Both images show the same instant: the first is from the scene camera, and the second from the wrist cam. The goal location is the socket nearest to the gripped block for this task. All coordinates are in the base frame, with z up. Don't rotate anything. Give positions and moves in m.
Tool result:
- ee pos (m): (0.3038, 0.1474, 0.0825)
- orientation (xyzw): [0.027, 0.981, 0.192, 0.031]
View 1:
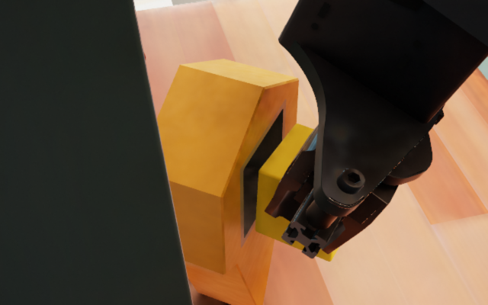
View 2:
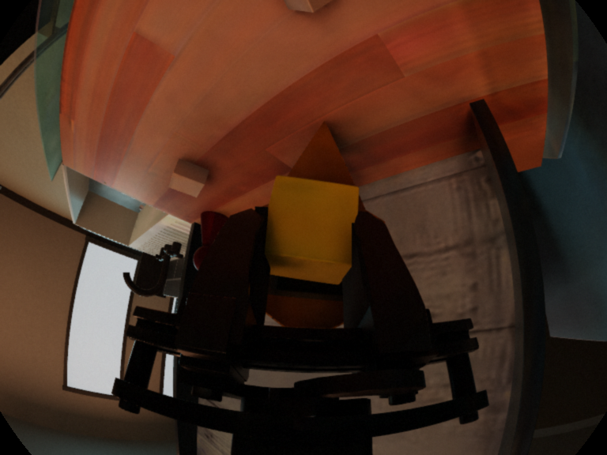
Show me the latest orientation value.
[0.027, 0.981, 0.192, 0.031]
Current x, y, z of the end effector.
(0.3038, 0.1474, 0.0825)
